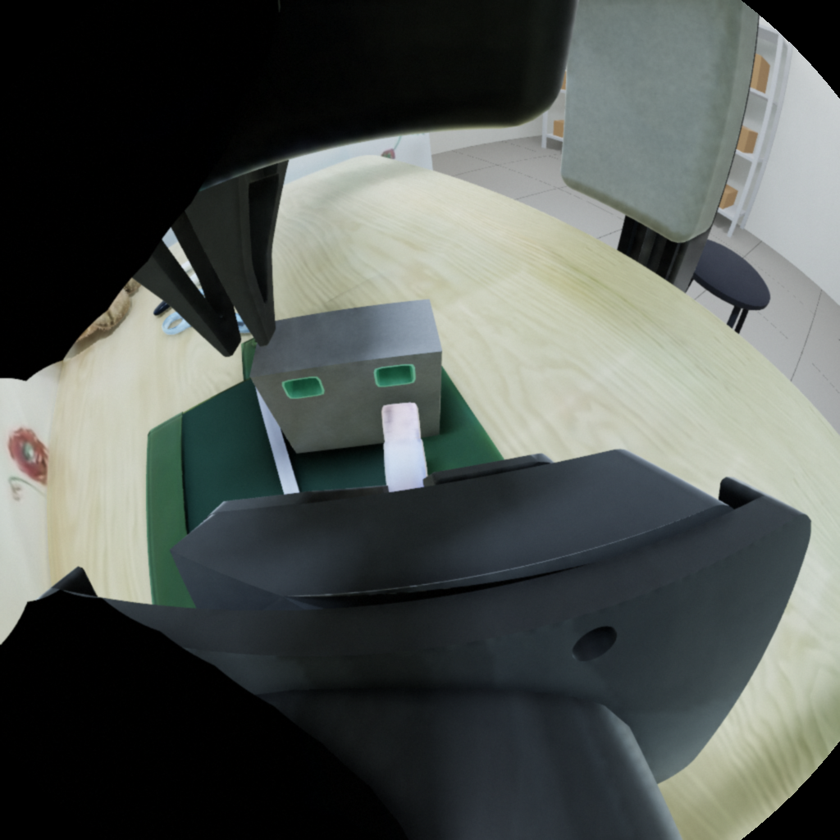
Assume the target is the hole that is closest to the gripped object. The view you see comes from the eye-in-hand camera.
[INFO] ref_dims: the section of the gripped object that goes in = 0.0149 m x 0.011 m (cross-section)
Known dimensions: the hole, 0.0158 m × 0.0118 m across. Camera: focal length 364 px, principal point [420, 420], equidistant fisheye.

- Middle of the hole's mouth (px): [395, 375]
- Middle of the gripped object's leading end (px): [399, 407]
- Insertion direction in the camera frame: [-0.13, -0.83, 0.55]
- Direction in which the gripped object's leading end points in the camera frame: [-0.11, -0.77, 0.63]
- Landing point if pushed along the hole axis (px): [396, 382]
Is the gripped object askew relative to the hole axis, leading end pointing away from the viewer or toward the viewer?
Away
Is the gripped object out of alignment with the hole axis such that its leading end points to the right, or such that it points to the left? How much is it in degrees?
1.0° right
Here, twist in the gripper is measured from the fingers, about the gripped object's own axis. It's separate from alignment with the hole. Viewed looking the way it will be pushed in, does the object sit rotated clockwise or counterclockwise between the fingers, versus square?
clockwise
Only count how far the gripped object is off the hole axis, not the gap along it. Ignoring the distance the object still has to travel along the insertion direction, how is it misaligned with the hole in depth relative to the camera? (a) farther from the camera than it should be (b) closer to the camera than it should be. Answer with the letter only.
a
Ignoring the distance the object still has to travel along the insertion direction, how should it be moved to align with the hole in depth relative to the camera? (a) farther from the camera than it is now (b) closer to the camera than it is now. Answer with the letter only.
b
